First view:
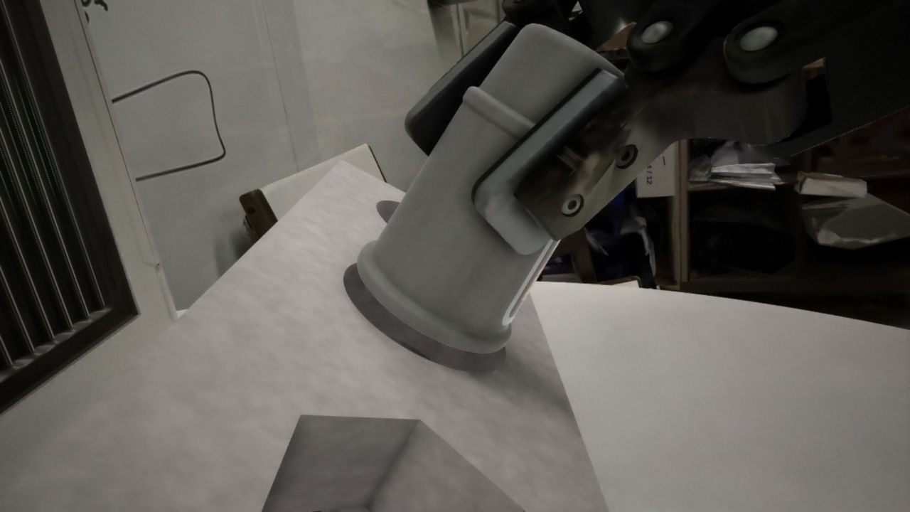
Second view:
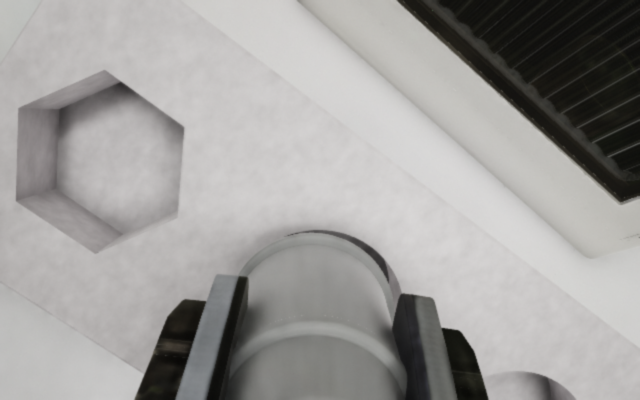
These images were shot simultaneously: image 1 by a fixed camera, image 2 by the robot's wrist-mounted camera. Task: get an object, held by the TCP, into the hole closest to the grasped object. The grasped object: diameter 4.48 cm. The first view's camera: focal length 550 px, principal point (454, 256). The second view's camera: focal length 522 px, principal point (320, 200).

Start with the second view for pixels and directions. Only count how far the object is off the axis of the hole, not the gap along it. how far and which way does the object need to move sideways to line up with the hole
1.9 mm right
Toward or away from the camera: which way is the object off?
Toward the camera
